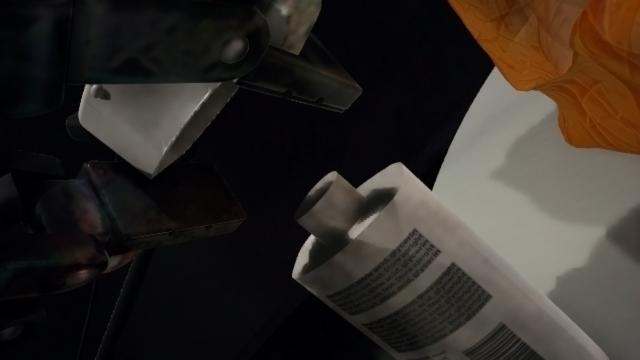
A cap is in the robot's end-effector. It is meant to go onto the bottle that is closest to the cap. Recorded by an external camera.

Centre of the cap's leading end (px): (211, 110)
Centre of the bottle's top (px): (314, 195)
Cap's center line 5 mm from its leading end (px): (195, 96)
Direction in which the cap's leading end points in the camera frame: [0.74, 0.65, 0.19]
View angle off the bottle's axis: 78 degrees
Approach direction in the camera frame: [0.74, 0.64, 0.19]

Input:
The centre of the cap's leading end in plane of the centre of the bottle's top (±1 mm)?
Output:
No
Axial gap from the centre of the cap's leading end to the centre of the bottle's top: 34.9 mm
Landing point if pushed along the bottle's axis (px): (318, 201)
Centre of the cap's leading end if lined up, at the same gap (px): (217, 111)

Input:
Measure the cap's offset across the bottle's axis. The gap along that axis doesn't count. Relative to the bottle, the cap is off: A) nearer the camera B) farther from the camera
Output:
A
